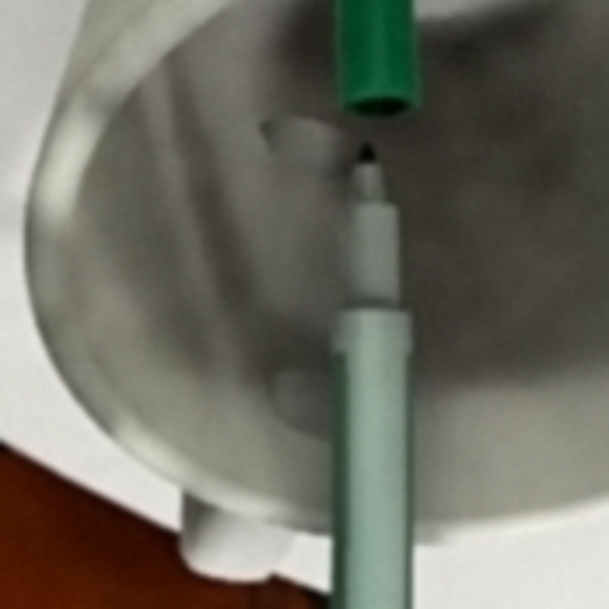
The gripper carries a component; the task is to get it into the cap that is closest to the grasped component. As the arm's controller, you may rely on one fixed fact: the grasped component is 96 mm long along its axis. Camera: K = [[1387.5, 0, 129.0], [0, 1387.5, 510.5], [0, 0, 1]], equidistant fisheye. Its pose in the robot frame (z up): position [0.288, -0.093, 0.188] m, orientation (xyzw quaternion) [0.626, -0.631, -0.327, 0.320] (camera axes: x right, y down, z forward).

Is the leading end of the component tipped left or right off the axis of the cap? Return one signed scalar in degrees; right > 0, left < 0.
0.7

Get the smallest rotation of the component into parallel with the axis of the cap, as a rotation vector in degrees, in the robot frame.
[0, 5, 0]

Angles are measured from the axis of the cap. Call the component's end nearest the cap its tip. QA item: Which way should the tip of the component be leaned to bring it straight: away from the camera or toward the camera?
The tip should be leaned 4.5° away from the camera.

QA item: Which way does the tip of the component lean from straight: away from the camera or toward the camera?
The tip leans 4.5° toward the camera.

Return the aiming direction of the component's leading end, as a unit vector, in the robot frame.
[0.60, 0.00, -0.80]

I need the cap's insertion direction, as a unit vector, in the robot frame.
[0.54, 0.00, -0.84]
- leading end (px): (366, 142)
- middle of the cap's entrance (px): (380, 106)
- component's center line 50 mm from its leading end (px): (372, 549)
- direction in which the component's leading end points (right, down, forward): [0.00, -1.00, -0.03]

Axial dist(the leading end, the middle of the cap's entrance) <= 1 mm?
no
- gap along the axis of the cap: 6.0 mm
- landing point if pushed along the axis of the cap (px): (364, 97)
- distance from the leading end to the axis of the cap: 4.0 mm
